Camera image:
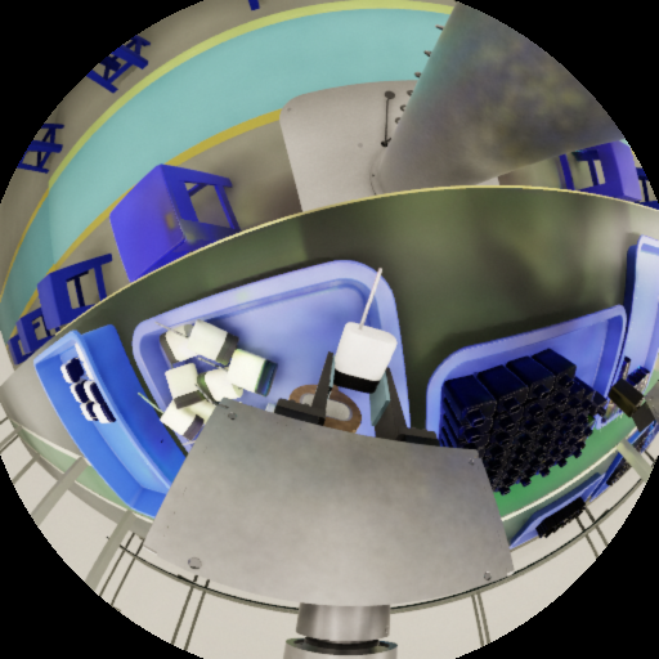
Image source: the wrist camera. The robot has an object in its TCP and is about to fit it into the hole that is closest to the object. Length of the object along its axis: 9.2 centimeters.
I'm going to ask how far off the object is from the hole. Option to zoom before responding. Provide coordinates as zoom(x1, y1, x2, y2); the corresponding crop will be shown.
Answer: zoom(200, 230, 410, 440)
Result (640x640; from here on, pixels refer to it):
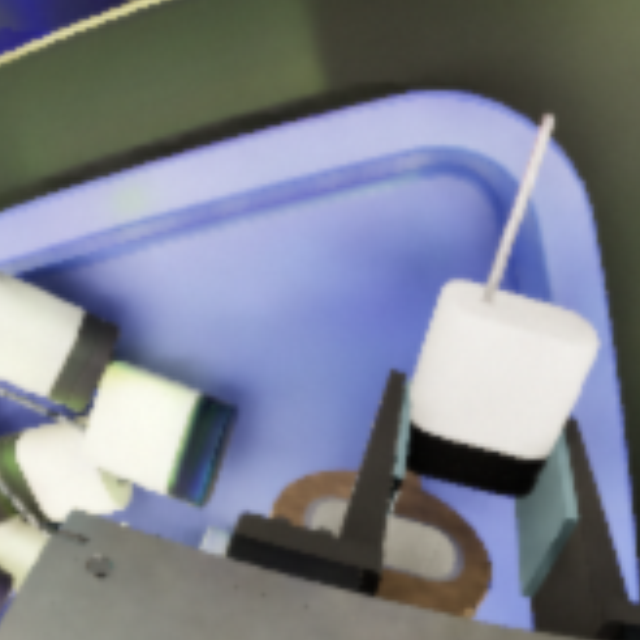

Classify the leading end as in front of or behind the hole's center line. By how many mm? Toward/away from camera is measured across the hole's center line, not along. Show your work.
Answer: Leading end at x=463, y=464, hole at x=384, y=538
Gap along the axis ≈ 25.8 mm
Pushed straight in, it lands at x=431, y=537
Its miss has a component of 18.8 px away from the viewer
Scale that way ≈ 2.11 px/mm
Offset = 18.8 / 2.11 = 8.9 mm
Answer: Behind, 8.9 mm

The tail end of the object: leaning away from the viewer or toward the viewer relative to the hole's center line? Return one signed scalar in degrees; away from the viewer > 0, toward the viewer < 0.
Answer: -6
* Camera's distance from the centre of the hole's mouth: 20.4 cm
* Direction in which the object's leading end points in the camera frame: [-0.26, 0.87, 0.42]
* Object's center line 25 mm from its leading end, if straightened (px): x=497, y=383
